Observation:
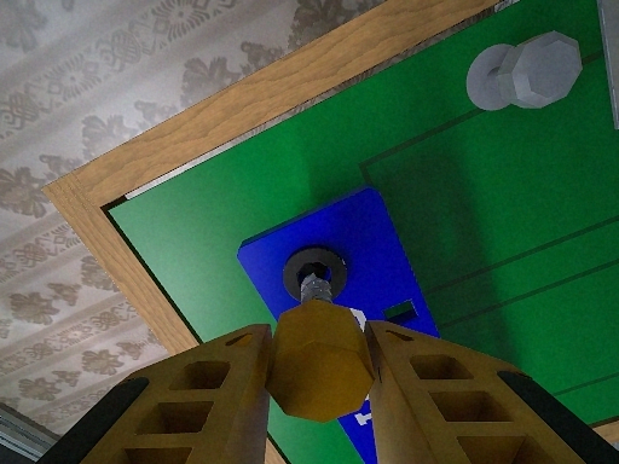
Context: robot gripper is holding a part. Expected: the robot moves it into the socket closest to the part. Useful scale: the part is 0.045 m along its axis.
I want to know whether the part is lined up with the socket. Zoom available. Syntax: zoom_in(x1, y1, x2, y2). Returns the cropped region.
zoom_in(250, 230, 380, 360)
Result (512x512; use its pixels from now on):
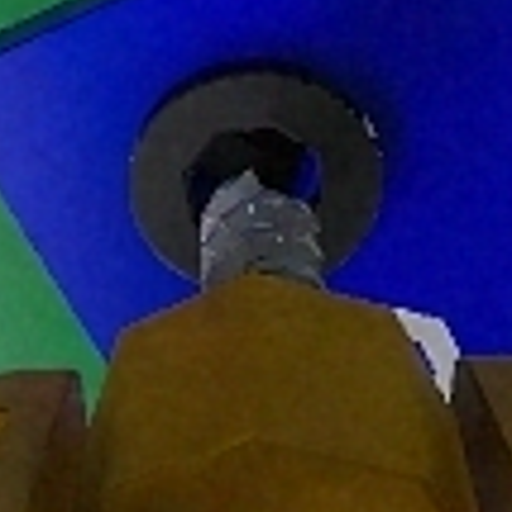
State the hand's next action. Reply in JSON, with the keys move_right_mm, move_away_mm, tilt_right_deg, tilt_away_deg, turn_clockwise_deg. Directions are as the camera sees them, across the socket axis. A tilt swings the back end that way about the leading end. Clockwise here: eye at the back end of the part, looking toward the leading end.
{"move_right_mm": -0.3, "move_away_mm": 0.4, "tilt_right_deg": 0, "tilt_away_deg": -1, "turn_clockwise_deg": 0}
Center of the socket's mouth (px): (255,188)
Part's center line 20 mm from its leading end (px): (264,350)
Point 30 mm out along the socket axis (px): (262,387)
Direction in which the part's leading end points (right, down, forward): [0.00, -0.37, 0.93]
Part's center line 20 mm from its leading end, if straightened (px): (264,347)
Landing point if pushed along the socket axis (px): (257,185)
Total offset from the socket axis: 0.4 mm
